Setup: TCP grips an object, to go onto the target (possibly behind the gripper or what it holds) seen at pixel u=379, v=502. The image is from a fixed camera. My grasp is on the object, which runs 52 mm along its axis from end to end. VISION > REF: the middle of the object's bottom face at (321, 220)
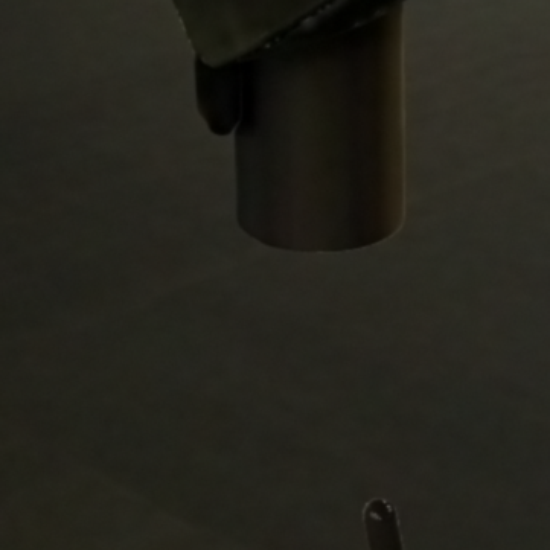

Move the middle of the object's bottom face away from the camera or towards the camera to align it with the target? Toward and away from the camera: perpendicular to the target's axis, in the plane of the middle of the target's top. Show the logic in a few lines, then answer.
Bottom at (321, 220), target at (379, 502)
Gap along the axis ≈ 24.5 mm
Pushed straight on, it lands at (327, 511)
Its miss has a component of 8.1 px towards the camera
Scale that way ≈ 6.26 px/mm
Offset = 8.1 / 6.26 = 1.3 mm
=> Away
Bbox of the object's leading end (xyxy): [237, 187, 405, 254]
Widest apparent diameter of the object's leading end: 168 px
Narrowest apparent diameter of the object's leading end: 67 px
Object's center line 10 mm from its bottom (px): (318, 94)
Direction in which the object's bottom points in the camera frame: [-0.03, 0.88, 0.48]
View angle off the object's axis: 66 degrees
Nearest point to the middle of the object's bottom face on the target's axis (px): (374, 212)
